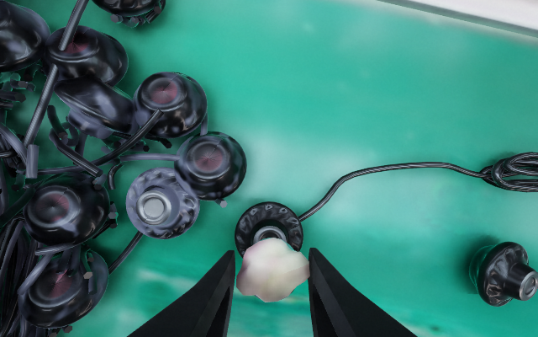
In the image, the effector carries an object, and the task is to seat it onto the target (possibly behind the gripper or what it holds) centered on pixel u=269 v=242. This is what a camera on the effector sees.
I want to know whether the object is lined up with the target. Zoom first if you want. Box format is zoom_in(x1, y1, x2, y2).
zoom_in(210, 200, 310, 300)
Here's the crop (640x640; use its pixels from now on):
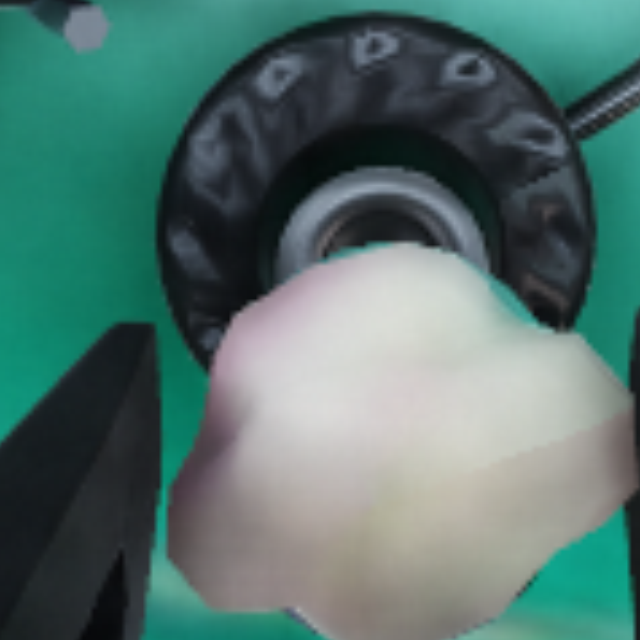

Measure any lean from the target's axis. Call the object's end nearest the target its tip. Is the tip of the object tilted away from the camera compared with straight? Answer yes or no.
yes

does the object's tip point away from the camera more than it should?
yes

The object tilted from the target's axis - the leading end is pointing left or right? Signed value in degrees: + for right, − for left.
3

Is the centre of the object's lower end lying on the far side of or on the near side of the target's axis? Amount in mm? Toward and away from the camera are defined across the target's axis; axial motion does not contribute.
far side, 4 mm

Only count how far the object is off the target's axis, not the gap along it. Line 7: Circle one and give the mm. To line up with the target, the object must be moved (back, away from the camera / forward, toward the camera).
Forward, toward the camera, 4 mm

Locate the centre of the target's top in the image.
(382, 274)

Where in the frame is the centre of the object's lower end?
(392, 418)

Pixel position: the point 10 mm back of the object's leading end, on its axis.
(390, 472)

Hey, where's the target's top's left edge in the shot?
(272, 288)

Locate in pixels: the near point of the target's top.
(369, 165)

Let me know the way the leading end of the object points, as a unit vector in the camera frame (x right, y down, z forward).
[0.03, 0.04, 1.00]

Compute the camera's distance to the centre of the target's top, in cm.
13.9 cm

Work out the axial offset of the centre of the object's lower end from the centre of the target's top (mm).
20 mm

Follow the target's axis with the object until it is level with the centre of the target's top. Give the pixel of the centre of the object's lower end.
(382, 322)

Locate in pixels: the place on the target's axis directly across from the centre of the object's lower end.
(392, 362)

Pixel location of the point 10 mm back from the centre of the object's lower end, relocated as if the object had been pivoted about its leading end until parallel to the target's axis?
(399, 480)

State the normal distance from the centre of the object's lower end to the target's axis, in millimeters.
4 mm
